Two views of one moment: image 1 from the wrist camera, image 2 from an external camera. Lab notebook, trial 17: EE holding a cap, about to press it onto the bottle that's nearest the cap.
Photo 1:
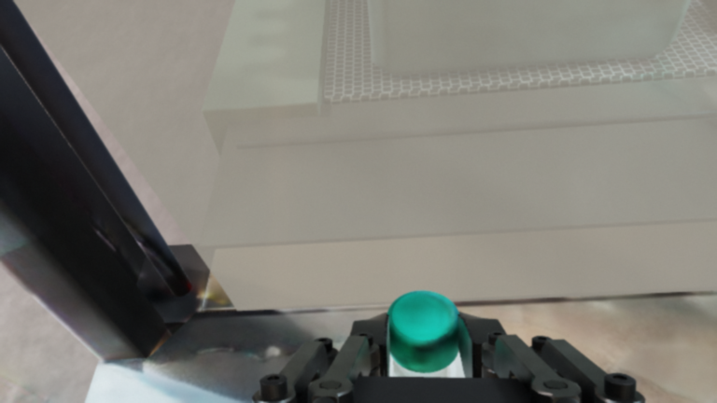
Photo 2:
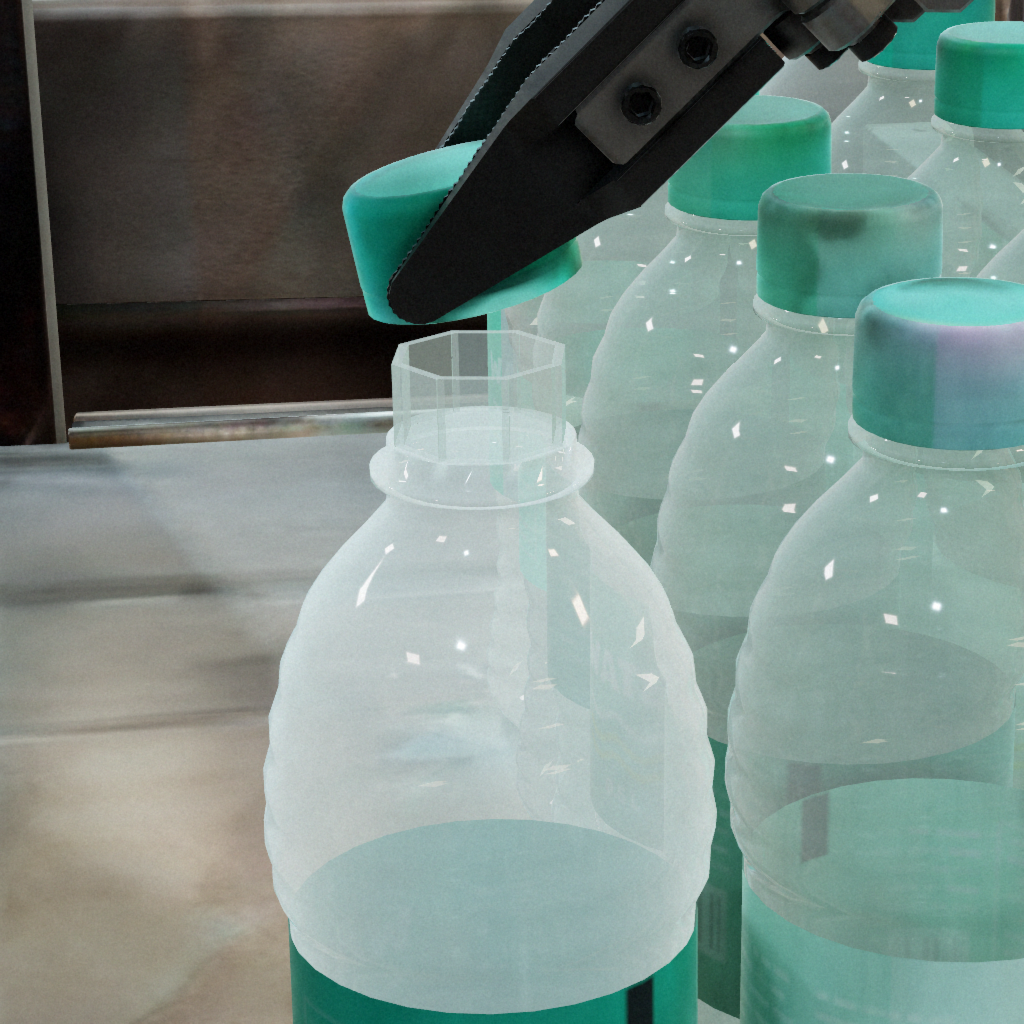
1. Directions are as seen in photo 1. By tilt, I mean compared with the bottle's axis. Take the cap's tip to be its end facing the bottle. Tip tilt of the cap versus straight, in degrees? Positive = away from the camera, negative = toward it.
-12°
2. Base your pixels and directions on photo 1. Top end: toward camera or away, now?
away
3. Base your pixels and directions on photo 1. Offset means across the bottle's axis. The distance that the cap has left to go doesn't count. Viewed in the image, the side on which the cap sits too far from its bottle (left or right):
Right
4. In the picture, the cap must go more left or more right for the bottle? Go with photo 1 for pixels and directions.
More left
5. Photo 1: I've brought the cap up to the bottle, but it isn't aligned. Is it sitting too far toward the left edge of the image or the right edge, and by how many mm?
The right edge, 1 mm
